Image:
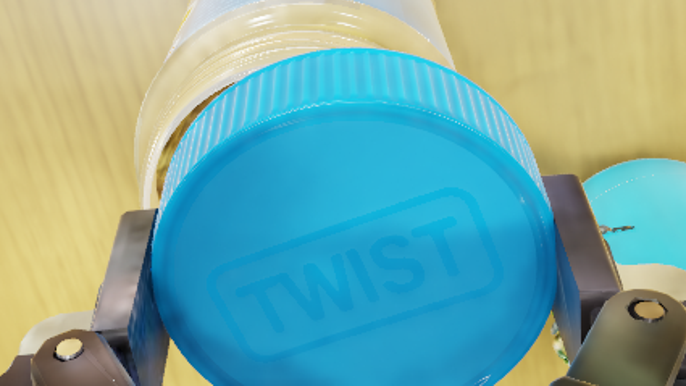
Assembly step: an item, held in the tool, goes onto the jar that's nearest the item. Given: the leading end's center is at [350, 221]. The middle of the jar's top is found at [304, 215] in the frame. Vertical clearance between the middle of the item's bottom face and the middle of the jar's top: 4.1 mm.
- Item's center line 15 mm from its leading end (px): [353, 268]
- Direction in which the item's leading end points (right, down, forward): [0.03, -0.50, 0.87]
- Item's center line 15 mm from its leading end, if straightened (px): [352, 262]
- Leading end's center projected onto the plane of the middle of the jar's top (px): [349, 211]
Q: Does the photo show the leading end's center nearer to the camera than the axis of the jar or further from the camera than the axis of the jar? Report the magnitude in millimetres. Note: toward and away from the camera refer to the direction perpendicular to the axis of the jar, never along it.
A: Nearer, 1 mm
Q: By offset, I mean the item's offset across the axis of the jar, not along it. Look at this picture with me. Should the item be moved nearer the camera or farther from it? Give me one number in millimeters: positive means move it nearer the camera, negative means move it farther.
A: -1 mm
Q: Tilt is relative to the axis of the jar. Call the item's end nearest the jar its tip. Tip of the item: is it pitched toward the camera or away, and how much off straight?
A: Toward, 4.9°
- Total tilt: 4.9 deg
